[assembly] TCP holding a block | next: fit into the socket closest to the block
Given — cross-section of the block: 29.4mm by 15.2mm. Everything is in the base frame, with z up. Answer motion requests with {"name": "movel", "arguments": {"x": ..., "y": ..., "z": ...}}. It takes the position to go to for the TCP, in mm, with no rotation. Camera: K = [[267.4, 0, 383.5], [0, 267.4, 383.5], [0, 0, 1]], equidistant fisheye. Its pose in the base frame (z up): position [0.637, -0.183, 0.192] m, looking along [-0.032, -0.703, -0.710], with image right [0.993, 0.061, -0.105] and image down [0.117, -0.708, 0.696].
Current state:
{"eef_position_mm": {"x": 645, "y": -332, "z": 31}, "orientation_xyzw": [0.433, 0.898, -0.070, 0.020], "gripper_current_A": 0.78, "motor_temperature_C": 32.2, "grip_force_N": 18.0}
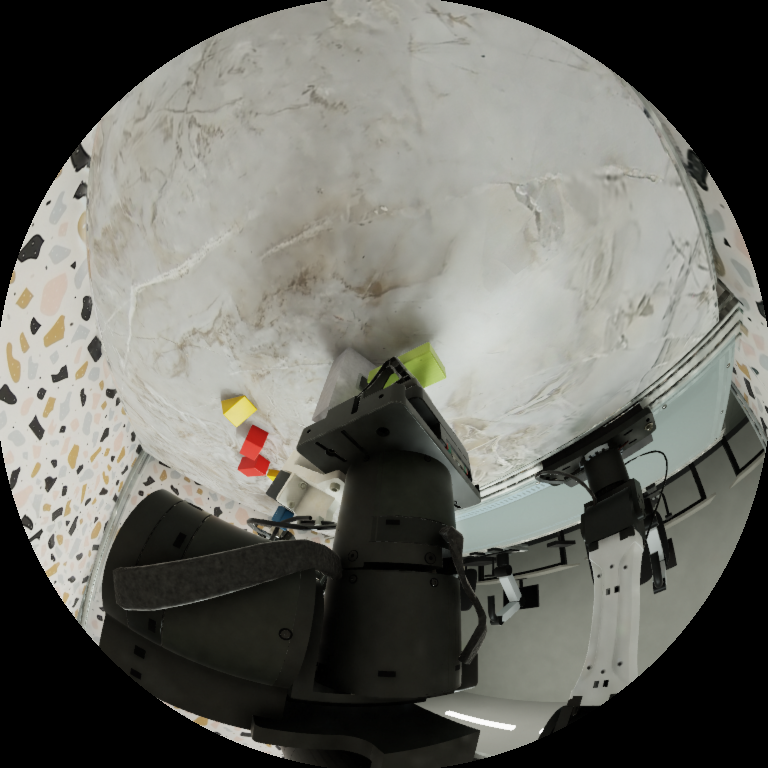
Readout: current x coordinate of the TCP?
645 mm
